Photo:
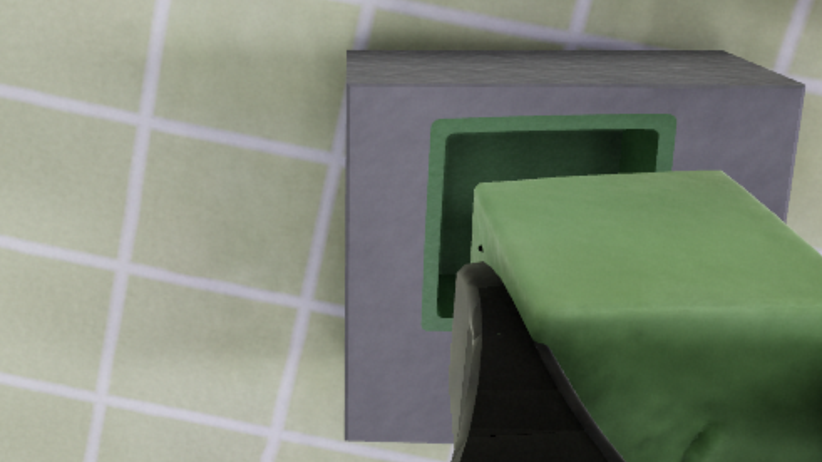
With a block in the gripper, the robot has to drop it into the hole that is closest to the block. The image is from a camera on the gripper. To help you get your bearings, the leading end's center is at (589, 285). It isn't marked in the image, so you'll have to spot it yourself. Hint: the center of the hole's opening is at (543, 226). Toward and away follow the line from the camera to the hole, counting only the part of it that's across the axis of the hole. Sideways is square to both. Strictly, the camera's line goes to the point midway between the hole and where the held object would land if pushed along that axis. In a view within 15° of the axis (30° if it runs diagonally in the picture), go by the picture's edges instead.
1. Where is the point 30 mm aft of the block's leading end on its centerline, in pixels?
(678, 414)
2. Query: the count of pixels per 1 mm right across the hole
5.2
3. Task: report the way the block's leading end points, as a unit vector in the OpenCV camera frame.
[0.00, -0.29, 0.96]
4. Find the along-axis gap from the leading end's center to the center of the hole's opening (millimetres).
43 mm
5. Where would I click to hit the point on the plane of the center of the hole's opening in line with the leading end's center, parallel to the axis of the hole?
(529, 187)
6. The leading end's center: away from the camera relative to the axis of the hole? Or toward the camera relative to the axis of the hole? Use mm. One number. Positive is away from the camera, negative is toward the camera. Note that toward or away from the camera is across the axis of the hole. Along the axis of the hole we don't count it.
-9
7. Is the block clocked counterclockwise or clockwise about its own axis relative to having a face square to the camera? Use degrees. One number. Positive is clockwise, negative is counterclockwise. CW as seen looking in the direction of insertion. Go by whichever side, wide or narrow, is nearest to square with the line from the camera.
+34.4
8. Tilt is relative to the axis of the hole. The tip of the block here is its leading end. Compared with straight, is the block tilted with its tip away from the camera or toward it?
It's tilted with its tip toward the camera.
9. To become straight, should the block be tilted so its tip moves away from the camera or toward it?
It should be tilted so its tip moves away from the camera.
